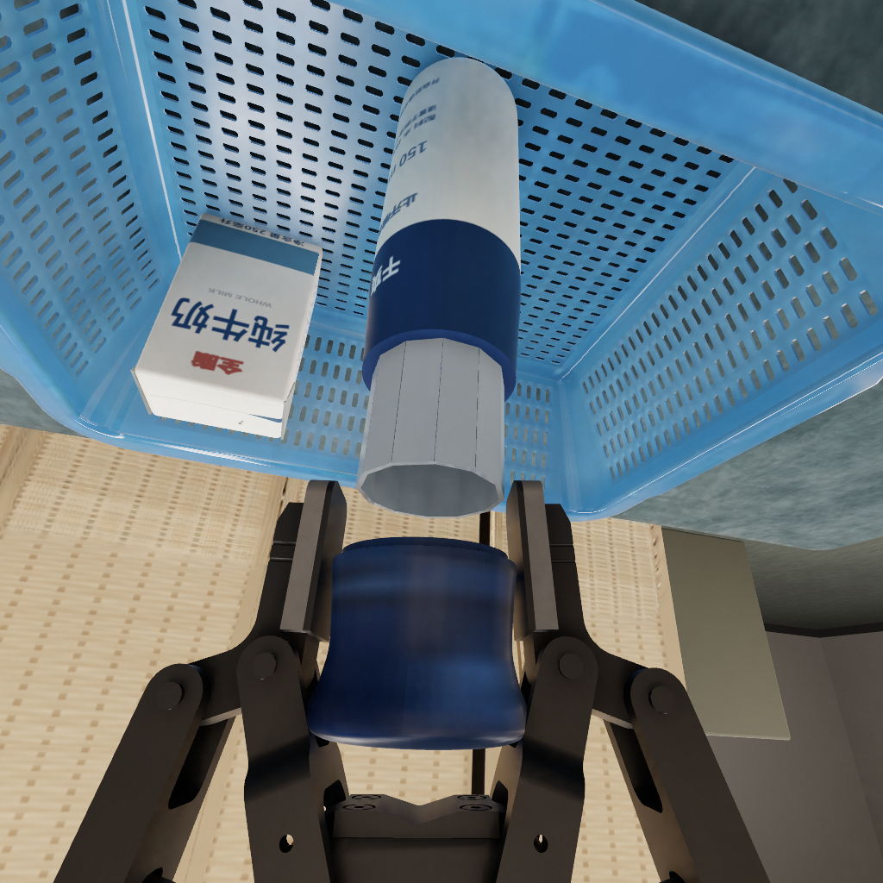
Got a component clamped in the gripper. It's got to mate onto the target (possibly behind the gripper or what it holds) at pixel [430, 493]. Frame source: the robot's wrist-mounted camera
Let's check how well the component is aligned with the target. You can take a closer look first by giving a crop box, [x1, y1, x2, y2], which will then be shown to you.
[200, 370, 670, 840]
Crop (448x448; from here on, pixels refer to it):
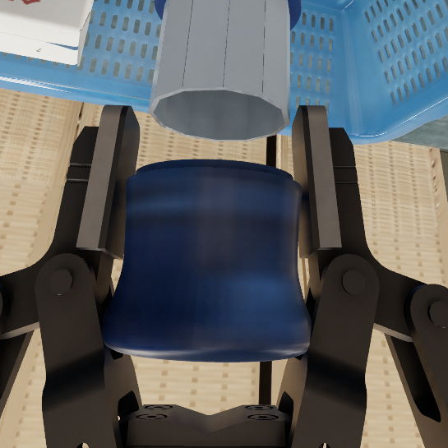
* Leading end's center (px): [214, 178]
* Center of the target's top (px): [219, 118]
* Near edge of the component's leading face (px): [216, 159]
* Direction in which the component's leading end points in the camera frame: [0.03, -0.90, 0.43]
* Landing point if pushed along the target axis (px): [218, 121]
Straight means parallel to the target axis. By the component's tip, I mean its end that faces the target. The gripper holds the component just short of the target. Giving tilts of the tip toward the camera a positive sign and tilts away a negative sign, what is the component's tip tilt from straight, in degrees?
+3°
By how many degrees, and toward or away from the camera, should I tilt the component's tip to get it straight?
3 degrees, away from the camera.
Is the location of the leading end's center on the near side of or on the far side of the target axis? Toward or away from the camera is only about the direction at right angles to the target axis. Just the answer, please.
Far side
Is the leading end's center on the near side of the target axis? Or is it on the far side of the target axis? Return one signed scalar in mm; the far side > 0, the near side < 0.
+3
